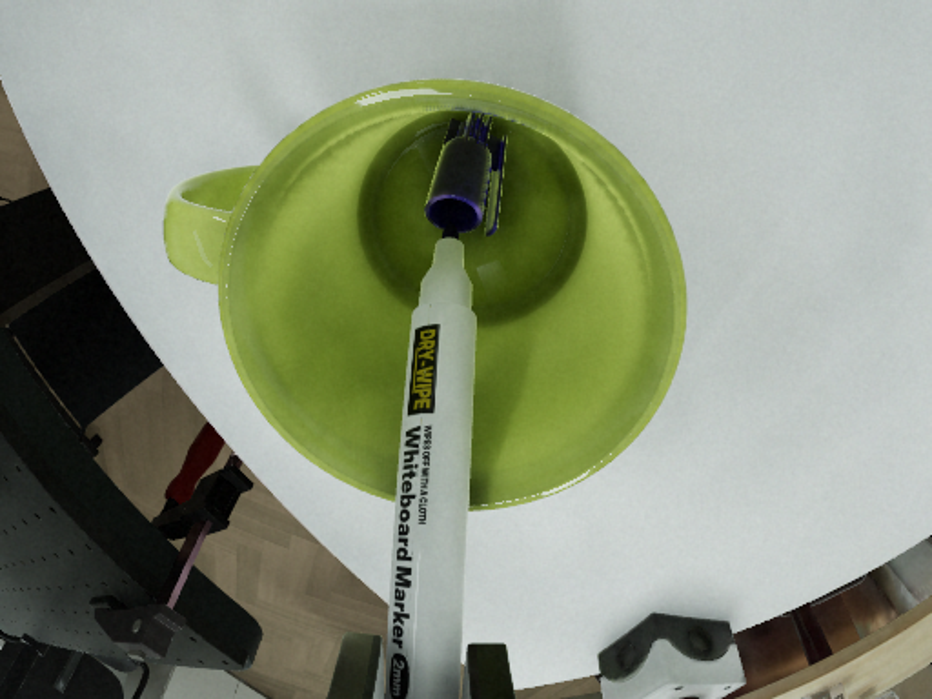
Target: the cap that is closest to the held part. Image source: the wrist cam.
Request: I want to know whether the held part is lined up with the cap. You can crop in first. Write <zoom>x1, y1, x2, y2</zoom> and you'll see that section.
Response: <zoom>360, 110, 550, 300</zoom>
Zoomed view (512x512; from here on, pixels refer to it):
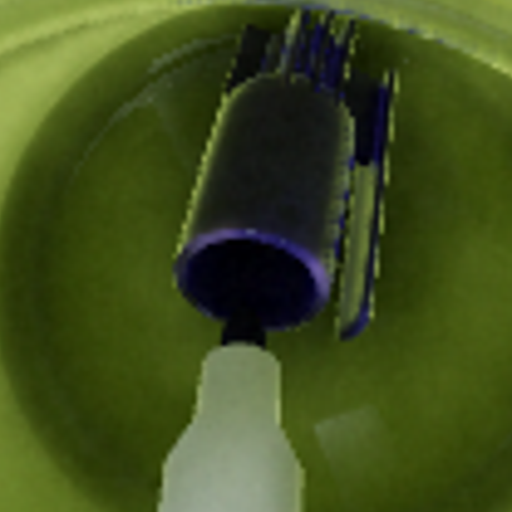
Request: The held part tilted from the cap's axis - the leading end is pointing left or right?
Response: Left
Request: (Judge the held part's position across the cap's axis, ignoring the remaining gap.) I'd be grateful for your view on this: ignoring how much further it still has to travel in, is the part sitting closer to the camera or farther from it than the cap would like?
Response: farther
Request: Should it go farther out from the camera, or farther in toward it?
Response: Farther in toward the camera, 2 mm.
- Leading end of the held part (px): (246, 307)
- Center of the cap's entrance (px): (251, 284)
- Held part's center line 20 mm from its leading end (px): (233, 477)
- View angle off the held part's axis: 50.2°
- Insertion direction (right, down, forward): [0.15, -0.90, 0.42]
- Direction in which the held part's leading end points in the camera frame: [0.04, -0.91, 0.42]
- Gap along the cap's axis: 2 mm
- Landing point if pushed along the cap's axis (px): (248, 295)
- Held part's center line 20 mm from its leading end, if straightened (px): (209, 474)
